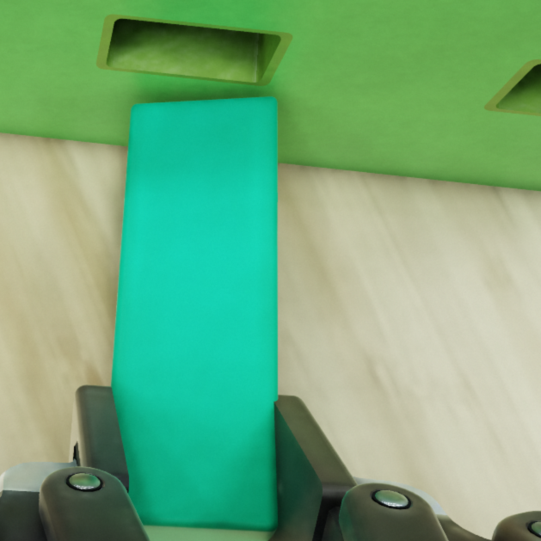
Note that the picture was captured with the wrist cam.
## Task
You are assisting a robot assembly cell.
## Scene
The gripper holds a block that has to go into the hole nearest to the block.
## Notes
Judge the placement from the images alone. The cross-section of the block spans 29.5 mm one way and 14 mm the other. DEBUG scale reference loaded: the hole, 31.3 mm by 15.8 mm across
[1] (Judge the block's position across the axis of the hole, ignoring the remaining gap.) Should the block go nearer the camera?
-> Yes

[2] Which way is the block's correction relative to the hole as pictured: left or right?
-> Left

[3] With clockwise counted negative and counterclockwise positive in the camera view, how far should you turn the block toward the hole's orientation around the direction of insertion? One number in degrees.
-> -14°

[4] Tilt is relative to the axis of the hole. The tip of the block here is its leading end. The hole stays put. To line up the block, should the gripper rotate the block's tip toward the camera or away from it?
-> Rotate the tip 9° toward the camera.

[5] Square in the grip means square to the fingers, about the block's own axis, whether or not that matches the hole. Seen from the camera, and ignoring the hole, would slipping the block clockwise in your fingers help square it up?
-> Yes

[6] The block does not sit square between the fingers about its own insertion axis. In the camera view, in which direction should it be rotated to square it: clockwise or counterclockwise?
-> Clockwise
